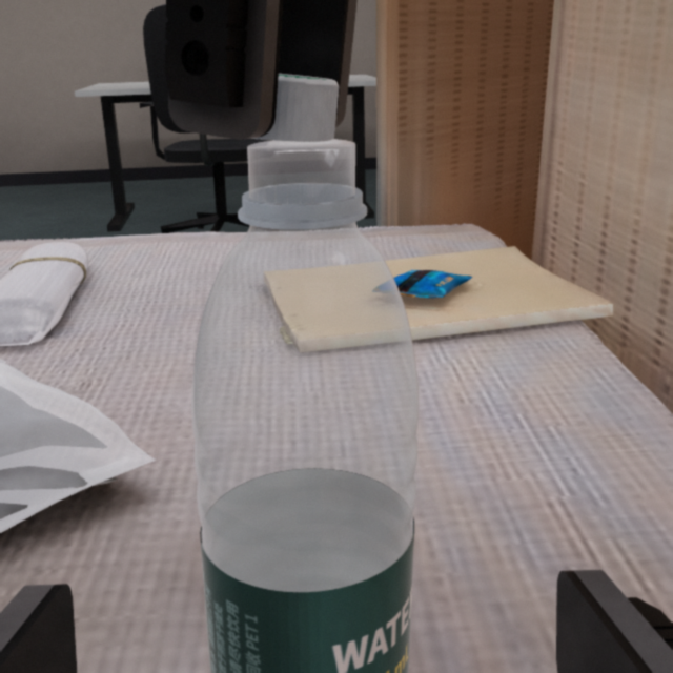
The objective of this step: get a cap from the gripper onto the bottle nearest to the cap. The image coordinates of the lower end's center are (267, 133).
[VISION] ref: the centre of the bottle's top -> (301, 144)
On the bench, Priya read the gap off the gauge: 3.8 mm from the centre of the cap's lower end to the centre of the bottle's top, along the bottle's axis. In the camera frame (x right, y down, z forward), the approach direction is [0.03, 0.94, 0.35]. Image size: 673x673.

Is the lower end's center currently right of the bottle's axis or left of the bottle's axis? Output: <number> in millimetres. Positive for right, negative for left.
-7.9
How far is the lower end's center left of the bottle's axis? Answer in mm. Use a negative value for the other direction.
7.9
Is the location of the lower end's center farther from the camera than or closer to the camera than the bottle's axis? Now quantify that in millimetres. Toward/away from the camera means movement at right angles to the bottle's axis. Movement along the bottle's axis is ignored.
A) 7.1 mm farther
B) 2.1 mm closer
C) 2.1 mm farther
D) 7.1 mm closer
D
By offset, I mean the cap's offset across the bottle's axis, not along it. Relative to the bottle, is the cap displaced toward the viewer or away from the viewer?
Toward the viewer
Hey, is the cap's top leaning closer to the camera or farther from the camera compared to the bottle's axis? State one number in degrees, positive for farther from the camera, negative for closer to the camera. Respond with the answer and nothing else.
1
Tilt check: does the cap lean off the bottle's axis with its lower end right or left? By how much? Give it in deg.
7° left
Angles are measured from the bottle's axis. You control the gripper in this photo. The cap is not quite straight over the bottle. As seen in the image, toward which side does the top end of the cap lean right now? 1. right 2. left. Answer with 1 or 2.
1
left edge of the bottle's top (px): (246, 146)
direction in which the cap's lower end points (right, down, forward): [-0.09, 0.94, 0.33]
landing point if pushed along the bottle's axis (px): (268, 149)
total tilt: 7°
